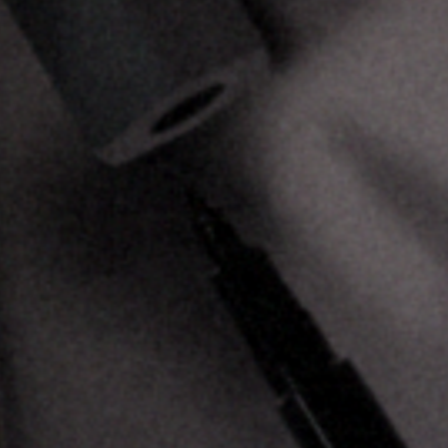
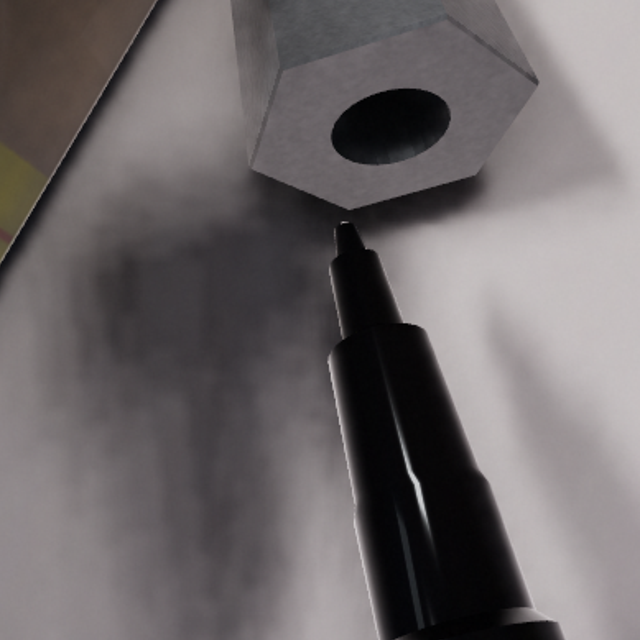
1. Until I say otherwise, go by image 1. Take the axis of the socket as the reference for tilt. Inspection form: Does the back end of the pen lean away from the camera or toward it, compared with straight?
The back end leans 5.4° toward the camera.
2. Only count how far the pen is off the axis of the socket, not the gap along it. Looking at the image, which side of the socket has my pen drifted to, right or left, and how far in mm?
Left, 6.8 mm
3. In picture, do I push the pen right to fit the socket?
Yes
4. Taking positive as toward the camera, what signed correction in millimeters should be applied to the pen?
+4.7 mm
